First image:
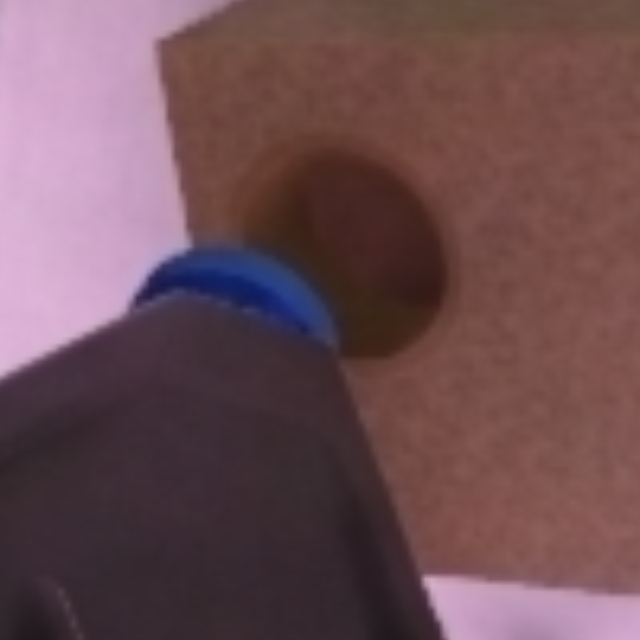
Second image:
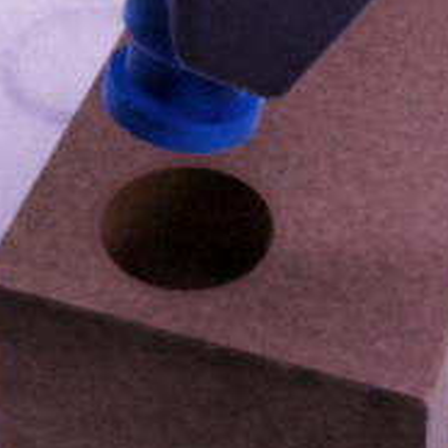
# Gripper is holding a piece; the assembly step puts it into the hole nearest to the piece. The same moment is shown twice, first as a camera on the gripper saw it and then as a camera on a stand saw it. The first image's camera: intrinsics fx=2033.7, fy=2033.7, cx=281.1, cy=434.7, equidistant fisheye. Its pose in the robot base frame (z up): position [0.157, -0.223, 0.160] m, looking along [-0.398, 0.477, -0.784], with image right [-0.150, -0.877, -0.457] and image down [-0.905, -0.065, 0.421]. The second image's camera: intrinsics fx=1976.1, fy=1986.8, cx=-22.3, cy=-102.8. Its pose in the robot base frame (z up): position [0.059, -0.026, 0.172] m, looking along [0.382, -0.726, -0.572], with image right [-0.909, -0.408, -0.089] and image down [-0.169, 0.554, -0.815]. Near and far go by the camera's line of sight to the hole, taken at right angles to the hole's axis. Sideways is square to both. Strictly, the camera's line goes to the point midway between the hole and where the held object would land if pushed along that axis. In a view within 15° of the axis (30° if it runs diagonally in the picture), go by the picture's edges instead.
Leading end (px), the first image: [236, 336]
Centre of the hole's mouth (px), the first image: [342, 256]
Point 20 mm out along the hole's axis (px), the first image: [210, 363]
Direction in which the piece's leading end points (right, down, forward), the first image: [0.27, -0.56, 0.79]
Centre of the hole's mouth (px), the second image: [186, 226]
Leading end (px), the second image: [179, 108]
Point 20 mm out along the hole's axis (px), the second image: [179, 67]
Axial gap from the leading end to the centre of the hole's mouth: 0.0155 m
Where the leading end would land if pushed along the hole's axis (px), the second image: [184, 230]
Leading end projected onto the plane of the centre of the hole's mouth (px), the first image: [335, 255]
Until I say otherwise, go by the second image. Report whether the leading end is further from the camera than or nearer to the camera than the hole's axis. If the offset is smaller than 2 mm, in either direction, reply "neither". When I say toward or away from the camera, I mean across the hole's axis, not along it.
neither
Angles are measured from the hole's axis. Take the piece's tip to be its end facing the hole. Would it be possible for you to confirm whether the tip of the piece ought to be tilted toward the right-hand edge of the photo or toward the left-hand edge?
It ought to be tilted toward the right-hand edge.
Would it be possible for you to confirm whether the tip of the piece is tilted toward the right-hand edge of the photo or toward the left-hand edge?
It is tilted toward the left-hand edge.
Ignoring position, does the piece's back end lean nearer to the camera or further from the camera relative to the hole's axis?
Further
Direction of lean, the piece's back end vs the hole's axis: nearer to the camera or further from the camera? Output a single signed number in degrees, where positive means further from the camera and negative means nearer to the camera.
6
